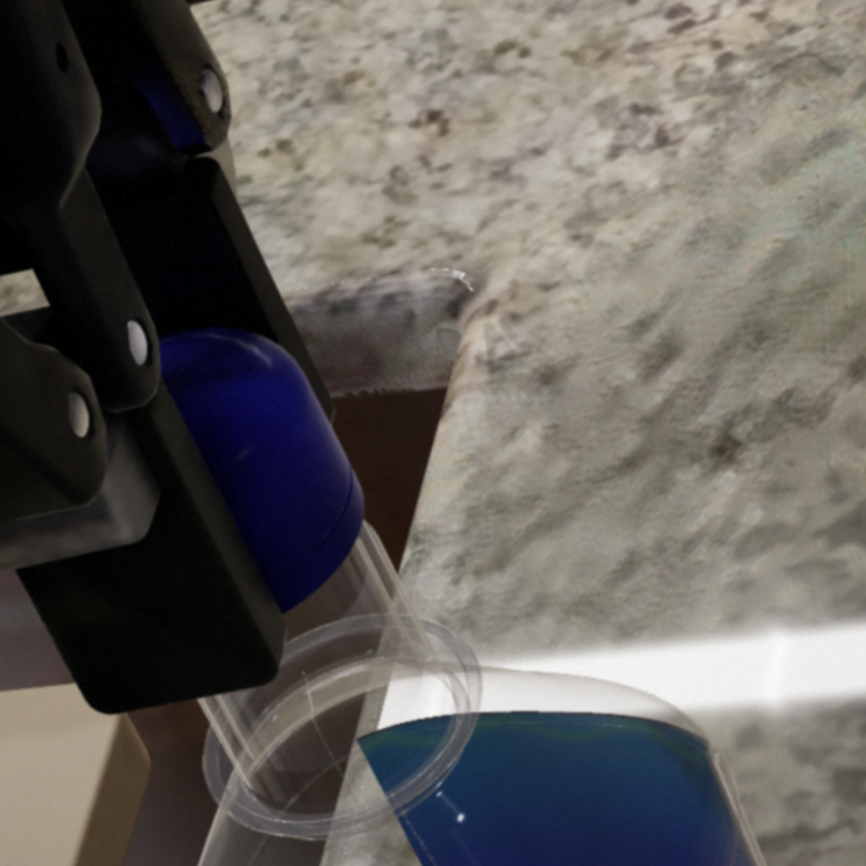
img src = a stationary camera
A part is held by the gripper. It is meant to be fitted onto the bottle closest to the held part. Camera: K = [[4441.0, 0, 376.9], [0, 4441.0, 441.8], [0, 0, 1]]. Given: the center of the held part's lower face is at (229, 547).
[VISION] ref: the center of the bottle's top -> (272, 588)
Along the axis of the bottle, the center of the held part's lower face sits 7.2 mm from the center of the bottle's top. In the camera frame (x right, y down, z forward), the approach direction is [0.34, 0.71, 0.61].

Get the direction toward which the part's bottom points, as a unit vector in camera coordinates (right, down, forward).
[0.34, 0.75, 0.57]
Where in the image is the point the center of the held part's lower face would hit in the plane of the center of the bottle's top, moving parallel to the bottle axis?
(253, 595)
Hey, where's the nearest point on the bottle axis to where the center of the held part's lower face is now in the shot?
(248, 541)
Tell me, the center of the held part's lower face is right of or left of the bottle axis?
Left
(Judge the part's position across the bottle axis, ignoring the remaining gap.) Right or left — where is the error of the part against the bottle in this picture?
Left
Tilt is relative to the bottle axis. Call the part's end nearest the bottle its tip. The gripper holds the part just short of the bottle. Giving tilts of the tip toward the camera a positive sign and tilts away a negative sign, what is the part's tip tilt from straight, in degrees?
+2.9°
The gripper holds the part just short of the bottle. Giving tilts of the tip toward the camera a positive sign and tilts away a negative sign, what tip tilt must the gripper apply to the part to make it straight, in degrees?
-2.9°
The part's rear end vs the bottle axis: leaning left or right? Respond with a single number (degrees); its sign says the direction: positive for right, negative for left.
1.2
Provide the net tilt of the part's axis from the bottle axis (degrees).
3.2°
